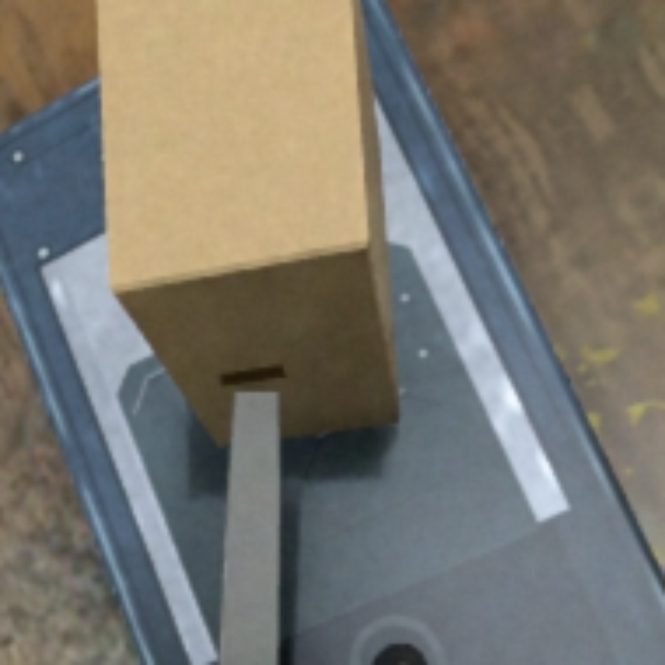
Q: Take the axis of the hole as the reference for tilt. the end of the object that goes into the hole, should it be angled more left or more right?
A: left

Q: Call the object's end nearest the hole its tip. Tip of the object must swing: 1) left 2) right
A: 1

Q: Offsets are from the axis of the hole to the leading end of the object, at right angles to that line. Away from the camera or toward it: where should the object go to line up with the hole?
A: Away from it

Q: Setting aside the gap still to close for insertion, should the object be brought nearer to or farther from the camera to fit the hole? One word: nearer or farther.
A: farther

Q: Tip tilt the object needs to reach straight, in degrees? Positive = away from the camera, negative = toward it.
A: +20°

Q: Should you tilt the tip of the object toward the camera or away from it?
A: away
